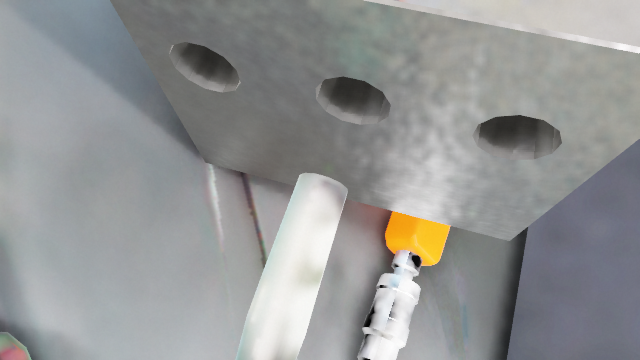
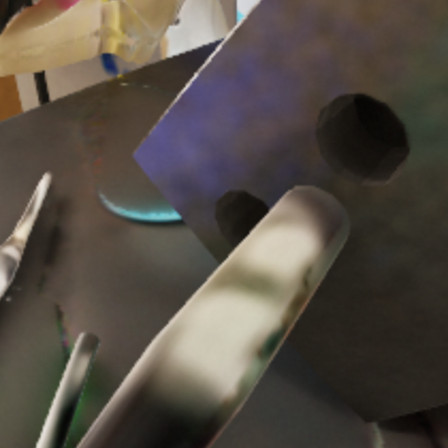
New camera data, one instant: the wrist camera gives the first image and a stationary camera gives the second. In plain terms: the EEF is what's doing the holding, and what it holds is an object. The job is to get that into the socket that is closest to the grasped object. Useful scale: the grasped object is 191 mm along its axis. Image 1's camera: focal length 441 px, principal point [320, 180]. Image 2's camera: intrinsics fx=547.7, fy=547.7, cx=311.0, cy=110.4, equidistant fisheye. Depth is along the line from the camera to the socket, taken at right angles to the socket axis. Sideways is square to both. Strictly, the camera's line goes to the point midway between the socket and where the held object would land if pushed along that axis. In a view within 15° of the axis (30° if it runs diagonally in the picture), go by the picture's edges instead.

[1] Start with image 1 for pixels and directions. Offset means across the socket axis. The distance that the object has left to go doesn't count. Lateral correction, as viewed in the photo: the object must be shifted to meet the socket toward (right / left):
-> Right

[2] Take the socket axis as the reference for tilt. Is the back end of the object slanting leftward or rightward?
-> It slants leftward.

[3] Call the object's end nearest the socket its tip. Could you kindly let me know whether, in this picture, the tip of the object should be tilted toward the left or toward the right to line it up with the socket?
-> The tip should be tilted toward the left.

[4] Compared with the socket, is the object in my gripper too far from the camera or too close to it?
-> It's too far from the camera.

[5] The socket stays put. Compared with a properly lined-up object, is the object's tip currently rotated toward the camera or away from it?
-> The tip is rotated 5° toward the camera.
